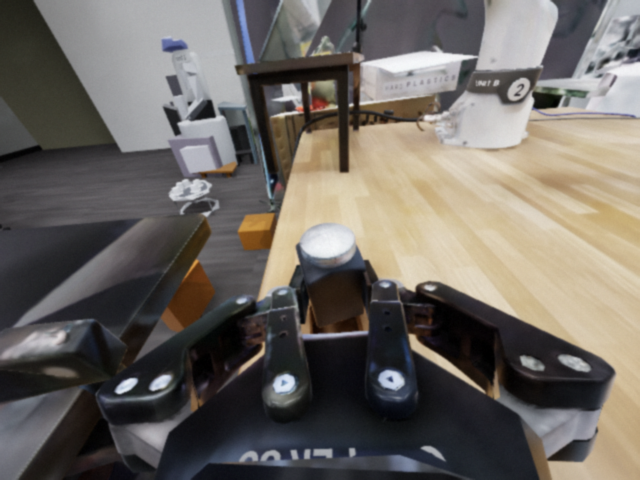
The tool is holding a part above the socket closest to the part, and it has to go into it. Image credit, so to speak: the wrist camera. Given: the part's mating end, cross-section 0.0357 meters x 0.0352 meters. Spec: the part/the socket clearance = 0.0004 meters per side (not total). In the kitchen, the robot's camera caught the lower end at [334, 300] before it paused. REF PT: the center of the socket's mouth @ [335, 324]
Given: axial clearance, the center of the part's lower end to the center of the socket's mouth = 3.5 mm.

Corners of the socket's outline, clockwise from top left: [308, 306], [356, 300], [367, 345], [310, 352]
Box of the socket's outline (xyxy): [308, 300, 367, 352]
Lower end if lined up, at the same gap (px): [335, 321]
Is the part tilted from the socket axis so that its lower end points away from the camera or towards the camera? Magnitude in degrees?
7.8 degrees away
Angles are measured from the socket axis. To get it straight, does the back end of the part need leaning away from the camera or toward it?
Away from the camera
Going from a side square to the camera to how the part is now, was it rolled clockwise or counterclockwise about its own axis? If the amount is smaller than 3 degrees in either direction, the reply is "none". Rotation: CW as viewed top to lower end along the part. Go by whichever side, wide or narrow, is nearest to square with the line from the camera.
Counterclockwise
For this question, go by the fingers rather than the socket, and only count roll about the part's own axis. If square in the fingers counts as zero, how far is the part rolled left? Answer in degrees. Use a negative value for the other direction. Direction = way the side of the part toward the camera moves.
-14.8
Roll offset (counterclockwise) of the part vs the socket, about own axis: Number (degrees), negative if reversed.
11.0
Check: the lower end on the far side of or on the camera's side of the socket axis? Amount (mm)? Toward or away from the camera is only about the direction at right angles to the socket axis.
17.9 mm to the far side
